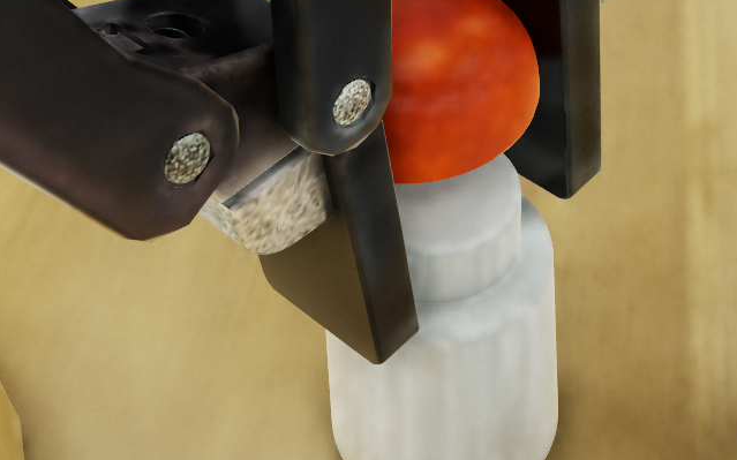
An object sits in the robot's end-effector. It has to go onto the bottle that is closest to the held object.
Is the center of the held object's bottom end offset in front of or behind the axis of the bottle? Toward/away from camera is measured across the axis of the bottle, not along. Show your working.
Lower end at (417, 98), bottle at (434, 186)
Gap along the axis ≈ 11.8 mm
Pushed straight on, it lands at (421, 166)
Its miss has a component of 20.1 px away from the viewer
Scale that way ≈ 5.62 px/mm
Offset = 20.1 / 5.62 = 3.6 mm
Answer: Behind
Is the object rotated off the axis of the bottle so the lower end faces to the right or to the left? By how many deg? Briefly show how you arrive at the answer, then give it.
Lower end at (417, 98)
10 mm back along its center line: (408, 34)
If it were straight, that would be at (413, 34)
The difference has a component of 5.2 px to the left
At about 8.64 px/mm, that's 5.2 / 8.64 = 0.6 mm
Its tail end leans asin(0.6 / 10) = 3° that way, so its lower end points to the right
Answer: 3° right
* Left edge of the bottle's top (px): (345, 191)
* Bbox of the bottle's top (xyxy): [346, 126, 521, 252]
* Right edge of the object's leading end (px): (539, 86)
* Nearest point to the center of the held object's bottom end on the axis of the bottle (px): (430, 117)
